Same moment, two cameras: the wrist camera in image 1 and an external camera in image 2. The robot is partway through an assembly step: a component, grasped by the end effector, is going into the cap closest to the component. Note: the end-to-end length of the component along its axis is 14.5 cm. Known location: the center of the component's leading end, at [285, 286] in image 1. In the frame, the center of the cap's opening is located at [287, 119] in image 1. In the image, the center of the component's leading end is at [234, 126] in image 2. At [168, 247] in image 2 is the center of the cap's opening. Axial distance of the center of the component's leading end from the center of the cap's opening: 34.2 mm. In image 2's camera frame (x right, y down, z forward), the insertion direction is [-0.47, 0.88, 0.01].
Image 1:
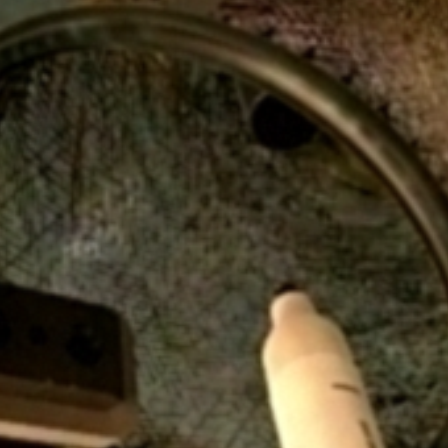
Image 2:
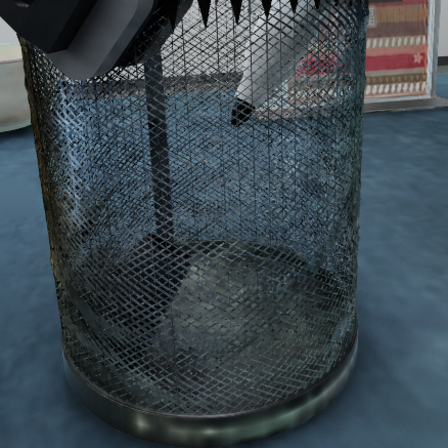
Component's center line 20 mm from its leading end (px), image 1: [308, 362]
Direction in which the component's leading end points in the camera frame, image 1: [-0.19, -0.54, 0.82]
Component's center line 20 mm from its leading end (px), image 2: [275, 48]
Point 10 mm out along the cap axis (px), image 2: [187, 211]
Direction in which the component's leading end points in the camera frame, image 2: [-0.48, 0.88, -0.02]
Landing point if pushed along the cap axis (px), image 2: [162, 259]
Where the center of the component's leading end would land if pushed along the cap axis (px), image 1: [255, 175]
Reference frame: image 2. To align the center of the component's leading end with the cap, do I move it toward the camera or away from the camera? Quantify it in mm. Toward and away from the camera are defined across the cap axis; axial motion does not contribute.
12.6 mm away
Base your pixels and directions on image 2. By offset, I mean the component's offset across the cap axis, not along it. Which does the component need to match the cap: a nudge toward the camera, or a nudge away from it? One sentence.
It needs a nudge away from the camera.
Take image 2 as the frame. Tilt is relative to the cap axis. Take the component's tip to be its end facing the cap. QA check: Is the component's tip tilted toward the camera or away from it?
The tip is tilted 2° toward the camera.
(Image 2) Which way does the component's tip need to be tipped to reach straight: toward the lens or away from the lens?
Away from the lens, by 2°.
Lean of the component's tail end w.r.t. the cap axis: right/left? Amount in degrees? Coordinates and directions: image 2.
0°
